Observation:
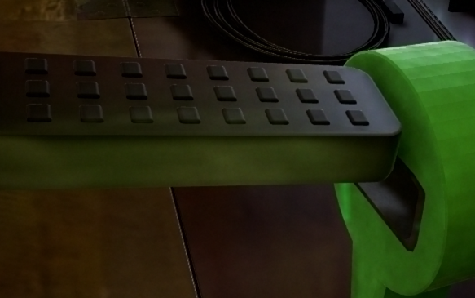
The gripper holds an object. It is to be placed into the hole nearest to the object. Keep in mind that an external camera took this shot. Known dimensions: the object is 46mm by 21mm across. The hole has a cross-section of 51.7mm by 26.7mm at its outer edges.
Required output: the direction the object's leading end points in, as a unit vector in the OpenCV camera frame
[0.91, -0.06, 0.41]
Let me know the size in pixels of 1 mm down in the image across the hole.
2.7
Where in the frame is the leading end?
[381, 122]
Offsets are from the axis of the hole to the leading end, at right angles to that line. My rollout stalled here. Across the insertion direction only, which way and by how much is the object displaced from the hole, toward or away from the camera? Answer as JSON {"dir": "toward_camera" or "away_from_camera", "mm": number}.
{"dir": "toward_camera", "mm": 18.7}
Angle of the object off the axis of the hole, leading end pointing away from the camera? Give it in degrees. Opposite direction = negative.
-4
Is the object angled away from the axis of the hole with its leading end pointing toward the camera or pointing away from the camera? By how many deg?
Toward, 4 degrees
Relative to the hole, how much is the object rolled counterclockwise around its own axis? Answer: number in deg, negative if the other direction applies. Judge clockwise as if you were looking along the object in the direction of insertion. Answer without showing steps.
-1
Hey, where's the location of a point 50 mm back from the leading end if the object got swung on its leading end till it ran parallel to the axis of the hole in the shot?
[241, 147]
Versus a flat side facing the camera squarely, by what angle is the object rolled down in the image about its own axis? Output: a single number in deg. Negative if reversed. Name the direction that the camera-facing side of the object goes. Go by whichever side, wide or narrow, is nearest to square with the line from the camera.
31
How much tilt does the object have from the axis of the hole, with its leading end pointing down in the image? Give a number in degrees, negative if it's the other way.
10
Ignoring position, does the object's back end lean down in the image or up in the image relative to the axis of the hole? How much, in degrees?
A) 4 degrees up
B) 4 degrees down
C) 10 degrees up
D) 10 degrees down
C
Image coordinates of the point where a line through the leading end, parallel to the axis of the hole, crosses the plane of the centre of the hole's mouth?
[393, 120]
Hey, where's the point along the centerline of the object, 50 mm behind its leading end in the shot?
[235, 121]
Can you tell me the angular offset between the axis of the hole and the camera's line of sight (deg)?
64 degrees
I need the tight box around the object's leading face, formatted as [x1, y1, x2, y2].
[358, 70, 407, 178]
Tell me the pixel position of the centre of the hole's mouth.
[379, 177]
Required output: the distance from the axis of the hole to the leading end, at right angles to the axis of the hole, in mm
26.4 mm
